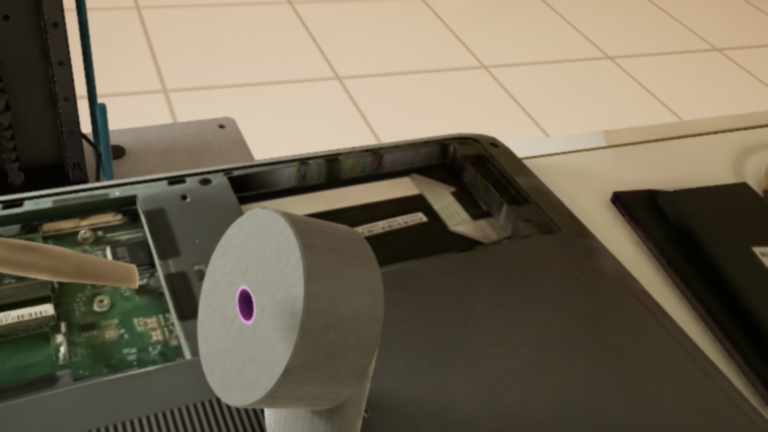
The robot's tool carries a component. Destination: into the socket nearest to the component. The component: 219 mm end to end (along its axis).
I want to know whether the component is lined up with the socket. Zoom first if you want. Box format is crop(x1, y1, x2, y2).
crop(0, 72, 360, 432)
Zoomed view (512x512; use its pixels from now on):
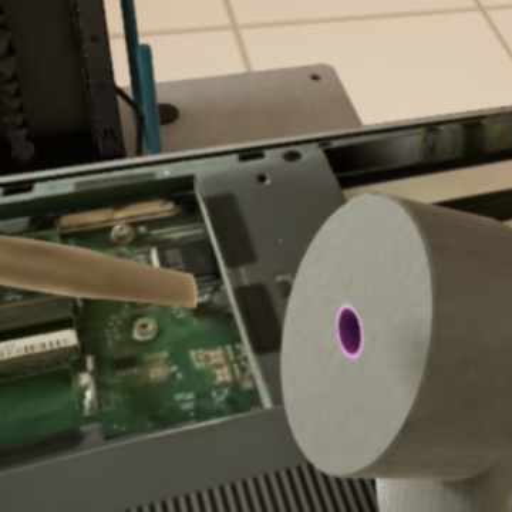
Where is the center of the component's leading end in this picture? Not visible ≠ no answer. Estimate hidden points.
[194, 291]
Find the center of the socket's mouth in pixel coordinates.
[349, 331]
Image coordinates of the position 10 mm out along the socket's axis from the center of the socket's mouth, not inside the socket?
[297, 324]
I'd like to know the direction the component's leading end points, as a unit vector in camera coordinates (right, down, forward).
[0.79, 0.20, 0.58]
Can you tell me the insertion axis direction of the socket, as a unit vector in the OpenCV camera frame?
[0.74, 0.19, 0.64]
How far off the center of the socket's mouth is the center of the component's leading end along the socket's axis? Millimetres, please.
28 mm
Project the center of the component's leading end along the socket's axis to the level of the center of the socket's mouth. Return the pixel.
[348, 312]
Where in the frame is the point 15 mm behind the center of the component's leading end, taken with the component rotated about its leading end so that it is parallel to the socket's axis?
[95, 277]
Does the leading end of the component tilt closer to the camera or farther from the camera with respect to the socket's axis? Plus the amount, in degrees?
5° closer
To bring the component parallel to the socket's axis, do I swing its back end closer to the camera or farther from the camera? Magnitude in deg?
5° closer
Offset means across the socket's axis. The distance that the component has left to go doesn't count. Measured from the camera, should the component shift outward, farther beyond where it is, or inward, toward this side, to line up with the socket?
Inward
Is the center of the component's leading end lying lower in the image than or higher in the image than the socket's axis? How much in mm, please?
3 mm higher
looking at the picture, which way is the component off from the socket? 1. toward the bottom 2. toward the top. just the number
2
